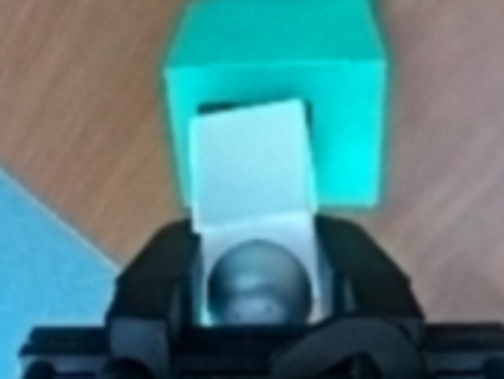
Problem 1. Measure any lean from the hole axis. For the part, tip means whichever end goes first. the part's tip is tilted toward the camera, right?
no

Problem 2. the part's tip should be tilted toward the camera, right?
yes

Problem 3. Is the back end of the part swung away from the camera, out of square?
No

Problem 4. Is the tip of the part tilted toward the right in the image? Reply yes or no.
no

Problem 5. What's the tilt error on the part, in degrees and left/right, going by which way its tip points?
4.0° left

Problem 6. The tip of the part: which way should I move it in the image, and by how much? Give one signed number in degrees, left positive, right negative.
-4.0°

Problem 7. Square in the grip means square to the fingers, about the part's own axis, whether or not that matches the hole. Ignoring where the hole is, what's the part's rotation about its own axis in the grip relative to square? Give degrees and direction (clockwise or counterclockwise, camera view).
8.5° counterclockwise

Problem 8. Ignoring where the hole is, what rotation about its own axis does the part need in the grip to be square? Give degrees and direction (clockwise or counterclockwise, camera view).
8.5° clockwise

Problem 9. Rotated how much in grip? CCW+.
+8.5°

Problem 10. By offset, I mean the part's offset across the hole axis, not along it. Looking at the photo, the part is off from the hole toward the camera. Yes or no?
Yes

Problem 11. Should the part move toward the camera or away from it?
away

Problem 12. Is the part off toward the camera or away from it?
toward

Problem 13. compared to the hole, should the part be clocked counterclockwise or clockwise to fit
clockwise
